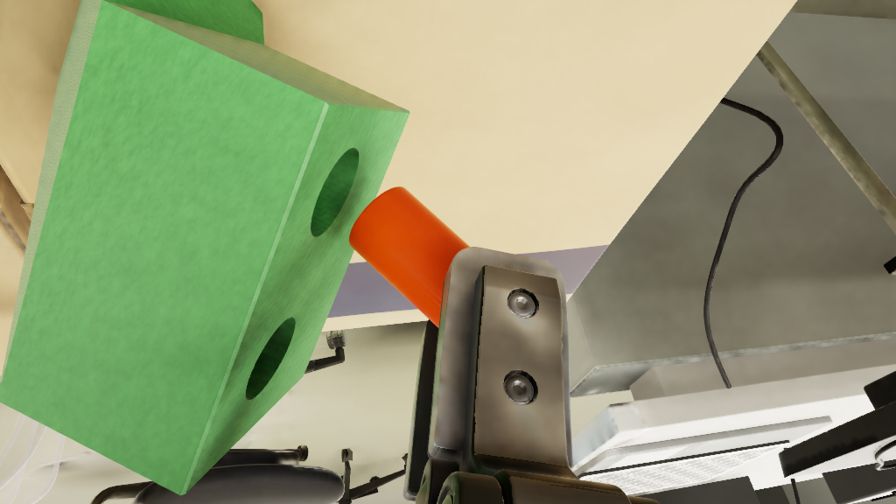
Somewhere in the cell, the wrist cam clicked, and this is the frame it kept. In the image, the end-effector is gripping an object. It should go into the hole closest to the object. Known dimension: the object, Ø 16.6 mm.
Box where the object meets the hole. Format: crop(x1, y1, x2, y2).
crop(270, 40, 530, 300)
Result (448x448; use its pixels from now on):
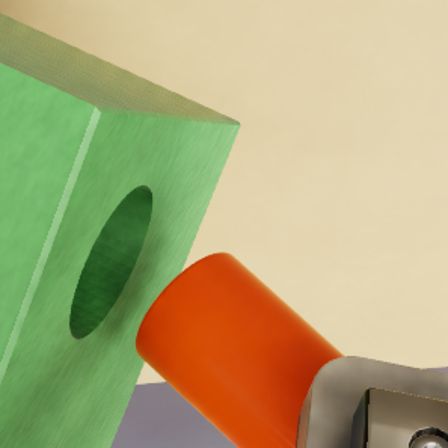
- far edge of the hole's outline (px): (132, 271)
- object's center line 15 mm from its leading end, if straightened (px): (296, 356)
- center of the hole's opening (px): (112, 262)
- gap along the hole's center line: 8.0 mm
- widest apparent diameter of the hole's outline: 168 px
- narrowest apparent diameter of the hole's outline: 46 px
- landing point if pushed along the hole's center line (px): (125, 276)

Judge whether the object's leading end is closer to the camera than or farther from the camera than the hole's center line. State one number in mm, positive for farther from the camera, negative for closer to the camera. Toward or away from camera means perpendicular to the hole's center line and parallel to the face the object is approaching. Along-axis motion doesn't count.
7.7
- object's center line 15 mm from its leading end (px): (272, 384)
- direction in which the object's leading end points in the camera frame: [-0.72, -0.65, 0.26]

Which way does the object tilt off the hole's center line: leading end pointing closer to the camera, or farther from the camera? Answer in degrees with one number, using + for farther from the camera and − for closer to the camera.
11.6

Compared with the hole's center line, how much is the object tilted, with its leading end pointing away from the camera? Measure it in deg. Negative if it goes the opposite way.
11.6
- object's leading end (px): (184, 304)
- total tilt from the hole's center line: 19.7°
